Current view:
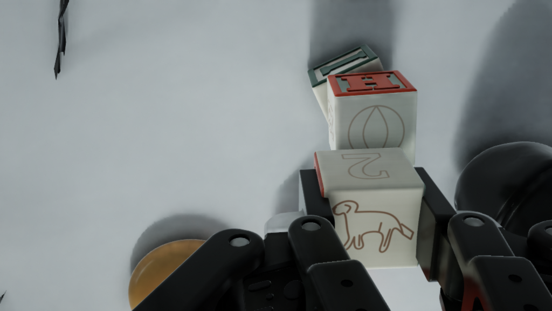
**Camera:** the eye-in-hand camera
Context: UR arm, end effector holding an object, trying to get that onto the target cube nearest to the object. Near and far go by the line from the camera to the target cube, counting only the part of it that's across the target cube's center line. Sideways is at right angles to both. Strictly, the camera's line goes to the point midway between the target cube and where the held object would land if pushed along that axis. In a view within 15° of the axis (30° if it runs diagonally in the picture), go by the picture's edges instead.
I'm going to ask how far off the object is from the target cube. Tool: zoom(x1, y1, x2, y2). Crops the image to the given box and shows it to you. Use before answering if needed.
zoom(190, 0, 450, 260)
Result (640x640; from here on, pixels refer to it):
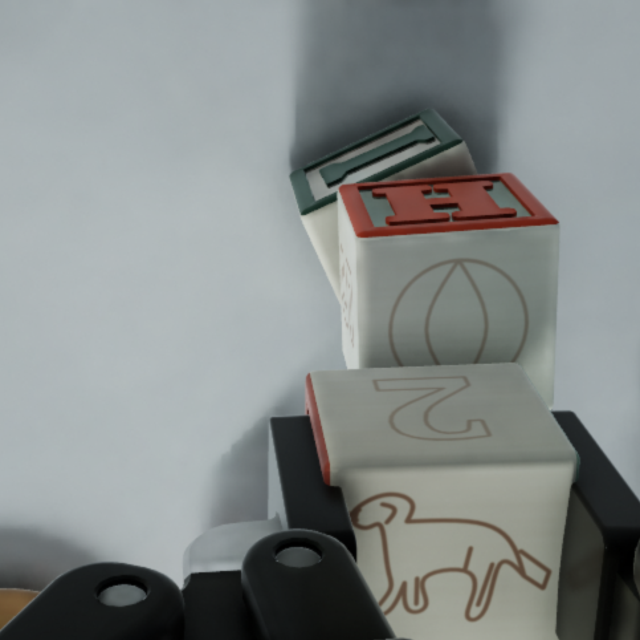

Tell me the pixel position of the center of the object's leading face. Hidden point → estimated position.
[410, 457]

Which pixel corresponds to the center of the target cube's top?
[458, 327]

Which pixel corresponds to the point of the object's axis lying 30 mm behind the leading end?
[450, 563]

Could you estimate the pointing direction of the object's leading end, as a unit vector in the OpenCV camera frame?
[-0.02, -0.38, 0.92]

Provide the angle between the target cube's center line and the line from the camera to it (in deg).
23°

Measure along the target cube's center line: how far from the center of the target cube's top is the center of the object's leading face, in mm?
9.2 mm

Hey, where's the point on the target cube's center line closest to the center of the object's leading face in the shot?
[470, 350]

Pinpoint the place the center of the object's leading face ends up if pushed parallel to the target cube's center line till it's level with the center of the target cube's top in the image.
[400, 430]

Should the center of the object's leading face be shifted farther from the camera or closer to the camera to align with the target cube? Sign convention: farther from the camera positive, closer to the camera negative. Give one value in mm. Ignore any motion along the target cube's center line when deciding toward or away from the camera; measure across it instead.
-12.0

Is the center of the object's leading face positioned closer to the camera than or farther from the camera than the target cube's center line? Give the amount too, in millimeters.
farther, 12.0 mm

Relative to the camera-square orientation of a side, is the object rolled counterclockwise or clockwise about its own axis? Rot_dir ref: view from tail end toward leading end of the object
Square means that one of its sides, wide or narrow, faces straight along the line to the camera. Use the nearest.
clockwise

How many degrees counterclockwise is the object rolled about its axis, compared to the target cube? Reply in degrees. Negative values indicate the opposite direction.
-2

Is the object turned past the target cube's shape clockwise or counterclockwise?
clockwise

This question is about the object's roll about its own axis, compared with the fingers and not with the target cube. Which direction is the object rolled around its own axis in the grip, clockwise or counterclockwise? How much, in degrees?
counterclockwise, 1°

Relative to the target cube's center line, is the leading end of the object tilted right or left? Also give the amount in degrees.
left, 1°
